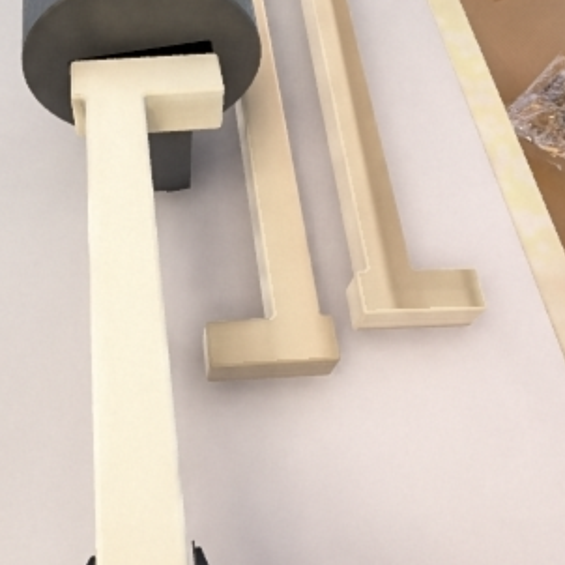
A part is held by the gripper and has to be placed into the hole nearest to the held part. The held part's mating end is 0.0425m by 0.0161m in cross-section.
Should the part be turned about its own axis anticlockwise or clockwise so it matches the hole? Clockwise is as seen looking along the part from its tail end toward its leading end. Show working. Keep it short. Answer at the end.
Across its leading end, its midline runs from [73, 81] to [216, 72]
Matched to the hole, that would run from [75, 88] to [216, 65]
So it's rolled about 7° clockwise
So: anticlockwise
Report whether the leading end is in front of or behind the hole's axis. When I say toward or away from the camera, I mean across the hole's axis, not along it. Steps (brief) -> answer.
Leading end at [145, 76], hole at [143, 68]
Gap along the axis ≈ 5.0 mm
Pushed straight in, it lands at [144, 64]
Its miss has a component of 4.6 px toward the viewer
Scale that way ≈ 2.23 px/mm
Offset = 4.6 / 2.23 = 2.1 mm
So: in front
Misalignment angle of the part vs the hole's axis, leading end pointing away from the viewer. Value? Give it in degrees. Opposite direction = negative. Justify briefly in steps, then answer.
If it were straight, the part would be seen about 50° from end-on
It's seen about 41° from end-on
Its tail end leans 50 - 41 = 9° toward the viewer, so its leading end points away from the viewer
So: 9
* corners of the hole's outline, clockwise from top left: [66, 60], [212, 39], [216, 76], [79, 96]
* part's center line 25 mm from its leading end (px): [151, 137]
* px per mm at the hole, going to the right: 3.3
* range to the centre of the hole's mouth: 22.6 cm
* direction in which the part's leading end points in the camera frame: [-0.10, -0.78, 0.61]
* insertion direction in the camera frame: [-0.10, -0.87, 0.49]
